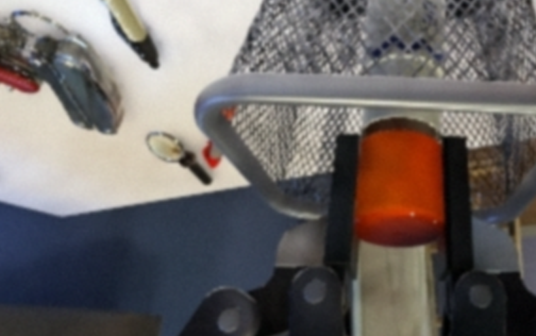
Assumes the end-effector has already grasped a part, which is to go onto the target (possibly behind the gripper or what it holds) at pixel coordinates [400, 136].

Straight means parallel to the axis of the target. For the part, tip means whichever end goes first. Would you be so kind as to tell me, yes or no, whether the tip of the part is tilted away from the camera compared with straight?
Yes

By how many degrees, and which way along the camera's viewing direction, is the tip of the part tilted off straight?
6° away from the camera

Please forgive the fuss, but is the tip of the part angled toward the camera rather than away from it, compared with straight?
No

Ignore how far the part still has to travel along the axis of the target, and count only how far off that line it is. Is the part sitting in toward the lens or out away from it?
out

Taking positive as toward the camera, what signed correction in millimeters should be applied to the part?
+4.2 mm

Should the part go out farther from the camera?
No
